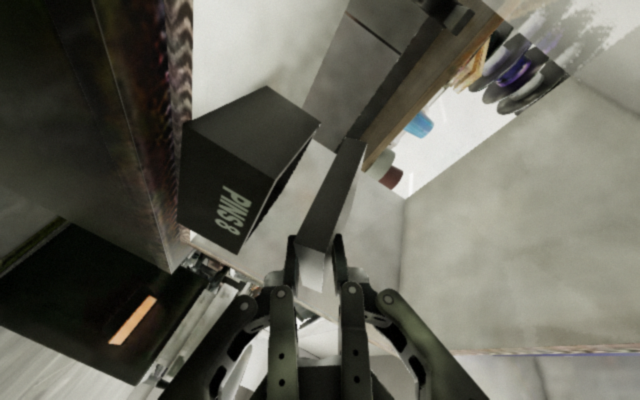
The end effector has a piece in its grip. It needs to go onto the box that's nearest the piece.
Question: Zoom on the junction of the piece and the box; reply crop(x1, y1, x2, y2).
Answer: crop(170, 80, 460, 370)
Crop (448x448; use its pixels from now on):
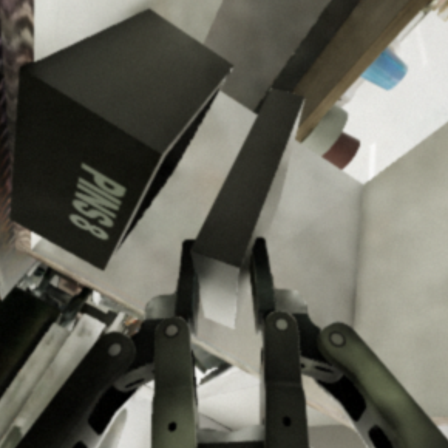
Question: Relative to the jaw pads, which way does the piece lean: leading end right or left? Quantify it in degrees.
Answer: 66.5° left
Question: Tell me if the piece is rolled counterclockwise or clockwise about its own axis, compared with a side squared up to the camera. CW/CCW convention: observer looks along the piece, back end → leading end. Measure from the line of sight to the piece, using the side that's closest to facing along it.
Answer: clockwise
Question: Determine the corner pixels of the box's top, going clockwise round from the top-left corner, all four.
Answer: (234, 64), (174, 171), (102, 272), (162, 154)
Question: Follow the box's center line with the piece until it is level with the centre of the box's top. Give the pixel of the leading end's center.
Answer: (167, 169)
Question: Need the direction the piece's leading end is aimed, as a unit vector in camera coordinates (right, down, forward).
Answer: [-0.93, -0.30, 0.20]
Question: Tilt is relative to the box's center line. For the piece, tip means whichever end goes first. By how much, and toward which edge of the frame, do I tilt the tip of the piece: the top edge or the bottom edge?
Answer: 12.6° toward the top edge
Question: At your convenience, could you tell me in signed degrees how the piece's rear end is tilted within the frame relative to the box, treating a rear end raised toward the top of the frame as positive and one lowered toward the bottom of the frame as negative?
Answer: +12.6°
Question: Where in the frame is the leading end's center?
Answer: (235, 210)
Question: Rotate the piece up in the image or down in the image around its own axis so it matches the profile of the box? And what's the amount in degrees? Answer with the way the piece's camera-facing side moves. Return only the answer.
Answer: 16.4° up
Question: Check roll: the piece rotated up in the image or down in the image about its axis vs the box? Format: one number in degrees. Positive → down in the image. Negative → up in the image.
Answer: +16.4
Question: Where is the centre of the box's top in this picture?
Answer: (170, 165)
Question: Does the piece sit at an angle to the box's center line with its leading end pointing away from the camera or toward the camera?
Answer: away
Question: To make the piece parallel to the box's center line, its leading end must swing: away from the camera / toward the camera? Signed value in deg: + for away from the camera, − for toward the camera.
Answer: -19.4
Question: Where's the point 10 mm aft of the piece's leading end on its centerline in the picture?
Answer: (252, 216)
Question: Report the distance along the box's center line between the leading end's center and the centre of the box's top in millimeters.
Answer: 44.8 mm
